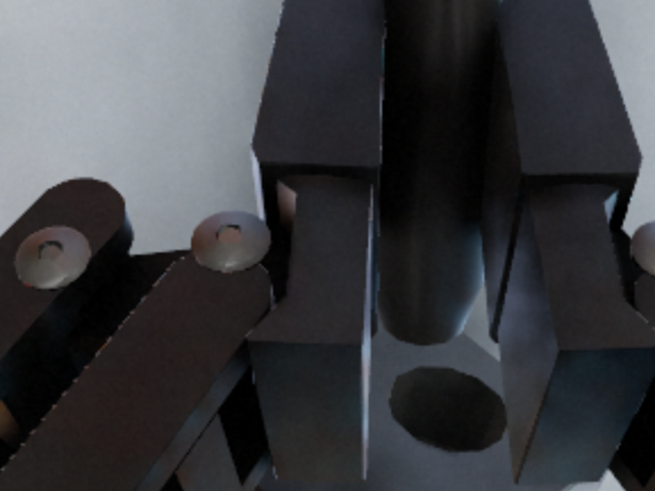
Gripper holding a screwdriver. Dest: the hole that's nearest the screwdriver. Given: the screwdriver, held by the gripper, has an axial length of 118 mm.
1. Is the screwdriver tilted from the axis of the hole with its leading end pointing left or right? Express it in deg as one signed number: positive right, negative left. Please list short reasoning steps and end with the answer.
Leading end at (422, 324)
20 mm back along its center line: (433, 138)
If it were straight, that would be at (480, 135)
The difference has a component of 42.8 px left
At about 12.32 px/mm, that's 42.8 / 12.32 = 3.5 mm
Its tail end leans asin(3.5 / 20) = 10° that way, so its leading end points right
Final answer: 10
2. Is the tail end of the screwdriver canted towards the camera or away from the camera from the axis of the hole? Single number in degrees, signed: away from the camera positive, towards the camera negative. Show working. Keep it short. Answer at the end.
If it were straight, the screwdriver would be seen about 54° from end-on
It's seen about 48° from end-on
Its tail end leans 54 - 48 = 6° towards the camera, so its leading end points away from the camera
Final answer: -6
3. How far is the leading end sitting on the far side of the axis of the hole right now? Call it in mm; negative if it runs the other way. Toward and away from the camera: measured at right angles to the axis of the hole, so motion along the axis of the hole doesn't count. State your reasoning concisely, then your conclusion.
Leading end at (422, 324), hole at (448, 407)
Gap along the axis ≈ 11.0 mm
Pushed straight in, it lands at (396, 407)
Its miss has a component of 16.8 px towards the camera
Scale that way ≈ 6.46 px/mm
Offset = 16.8 / 6.46 = 2.6 mm
Final answer: -2.6
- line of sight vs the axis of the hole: 49°
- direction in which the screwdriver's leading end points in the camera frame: [-0.06, 0.91, 0.42]
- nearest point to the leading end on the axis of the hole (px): (478, 325)
